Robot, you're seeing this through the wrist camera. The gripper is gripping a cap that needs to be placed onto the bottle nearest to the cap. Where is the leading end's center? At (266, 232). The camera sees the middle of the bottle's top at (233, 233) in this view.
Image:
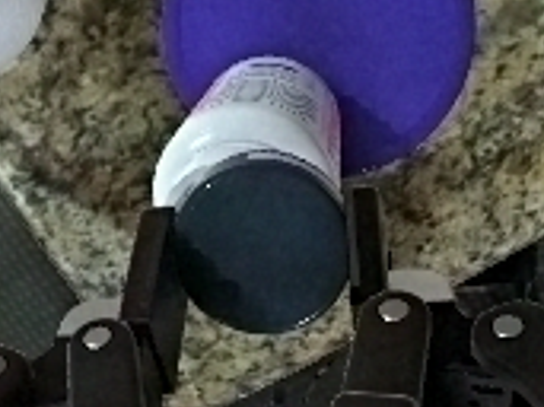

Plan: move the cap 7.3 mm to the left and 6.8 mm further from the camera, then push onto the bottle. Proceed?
No. Swing the cap's back end 3° further from the camera, pivoting on its leading end. Then make that move, and guide it straight on.

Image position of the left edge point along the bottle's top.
(160, 211)

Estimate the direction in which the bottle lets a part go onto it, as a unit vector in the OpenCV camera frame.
[-0.01, -0.25, 0.97]

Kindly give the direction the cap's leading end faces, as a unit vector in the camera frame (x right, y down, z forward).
[-0.02, -0.20, 0.98]

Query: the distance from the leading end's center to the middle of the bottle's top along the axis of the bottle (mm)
10.1

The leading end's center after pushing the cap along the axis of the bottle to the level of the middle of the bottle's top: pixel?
(269, 216)

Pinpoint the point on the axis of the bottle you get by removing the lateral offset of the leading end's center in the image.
(227, 250)

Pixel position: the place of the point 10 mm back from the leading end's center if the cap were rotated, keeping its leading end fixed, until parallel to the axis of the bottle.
(261, 250)
